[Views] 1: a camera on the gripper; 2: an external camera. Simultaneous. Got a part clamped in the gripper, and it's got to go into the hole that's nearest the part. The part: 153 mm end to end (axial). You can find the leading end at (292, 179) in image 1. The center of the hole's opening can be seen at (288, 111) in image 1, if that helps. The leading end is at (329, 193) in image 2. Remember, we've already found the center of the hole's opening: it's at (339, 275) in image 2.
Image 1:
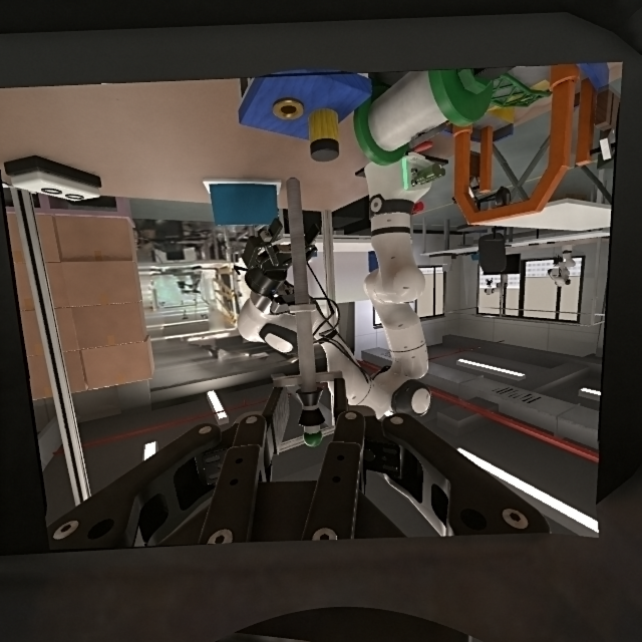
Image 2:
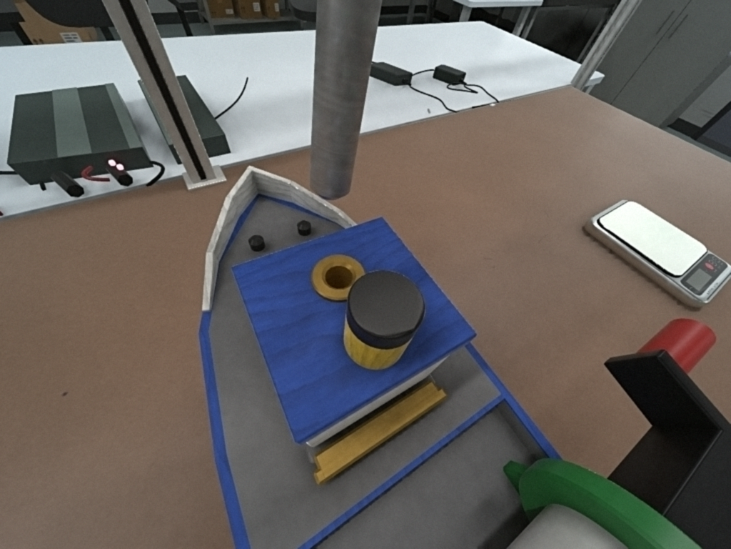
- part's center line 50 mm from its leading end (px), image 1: (299, 266)
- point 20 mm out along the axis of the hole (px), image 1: (291, 151)
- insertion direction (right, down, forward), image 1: [-0.05, -0.99, -0.15]
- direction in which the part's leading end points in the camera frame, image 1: [-0.08, -1.00, 0.00]
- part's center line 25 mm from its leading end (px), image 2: (346, 30)
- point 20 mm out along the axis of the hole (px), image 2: (340, 228)
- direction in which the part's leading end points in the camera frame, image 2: [-0.19, 0.65, 0.73]
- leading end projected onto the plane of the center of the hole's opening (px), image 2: (330, 283)
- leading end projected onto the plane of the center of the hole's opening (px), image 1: (288, 115)
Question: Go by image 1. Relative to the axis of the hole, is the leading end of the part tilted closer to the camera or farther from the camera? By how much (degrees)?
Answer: farther, 8 degrees
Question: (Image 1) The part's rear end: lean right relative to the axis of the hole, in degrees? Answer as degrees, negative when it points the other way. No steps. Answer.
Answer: +1
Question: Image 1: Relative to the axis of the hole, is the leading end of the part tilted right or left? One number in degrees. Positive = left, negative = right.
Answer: +1
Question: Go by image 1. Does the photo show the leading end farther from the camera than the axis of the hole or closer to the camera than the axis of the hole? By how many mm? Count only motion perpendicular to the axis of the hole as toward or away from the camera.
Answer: farther, 4.1 mm
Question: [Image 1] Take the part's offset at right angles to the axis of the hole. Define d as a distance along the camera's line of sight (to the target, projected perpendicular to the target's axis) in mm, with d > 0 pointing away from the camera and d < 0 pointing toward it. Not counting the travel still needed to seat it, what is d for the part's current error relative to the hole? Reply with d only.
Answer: 4.1
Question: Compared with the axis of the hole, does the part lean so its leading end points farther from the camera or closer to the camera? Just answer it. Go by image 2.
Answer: closer
